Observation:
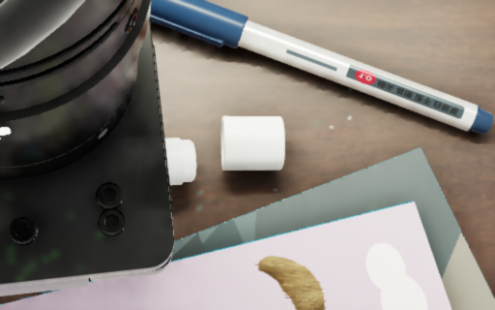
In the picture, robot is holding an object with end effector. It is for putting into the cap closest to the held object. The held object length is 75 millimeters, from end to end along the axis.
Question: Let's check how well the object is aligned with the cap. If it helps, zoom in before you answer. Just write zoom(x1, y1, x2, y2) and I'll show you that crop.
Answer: zoom(120, 50, 280, 210)
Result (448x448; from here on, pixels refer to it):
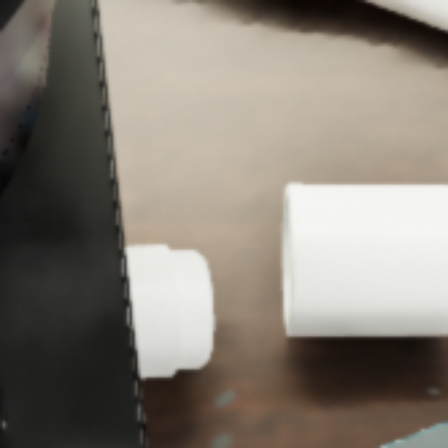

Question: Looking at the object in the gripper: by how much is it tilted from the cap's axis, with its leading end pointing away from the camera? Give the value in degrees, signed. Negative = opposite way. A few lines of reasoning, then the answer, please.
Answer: If it were straight, the object would be seen about 89° from end-on
It's seen about 79° from end-on
Its rear end leans 89 - 79 = 10° nearer to the camera, so its leading end points further from the camera
Answer: +10

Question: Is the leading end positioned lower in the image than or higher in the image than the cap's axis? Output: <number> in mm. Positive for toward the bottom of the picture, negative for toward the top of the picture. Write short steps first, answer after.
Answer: Leading end at (203, 308), cap at (286, 260)
Gap along the axis ≈ 10.9 mm
Pushed straight in, it lands at (289, 308)
Its miss has a component of 47.7 px toward the bottom of the picture
Scale that way ≈ 7.9 px/mm
Offset = 47.7 / 7.9 = 6.0 mm
Answer: +6.0
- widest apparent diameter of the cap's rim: 132 px
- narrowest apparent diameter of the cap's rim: 8 px
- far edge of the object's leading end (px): (192, 308)
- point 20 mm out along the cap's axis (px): (130, 261)
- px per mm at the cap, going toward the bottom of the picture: 7.8
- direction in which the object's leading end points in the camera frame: [0.97, -0.05, 0.25]
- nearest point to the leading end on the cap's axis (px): (202, 260)
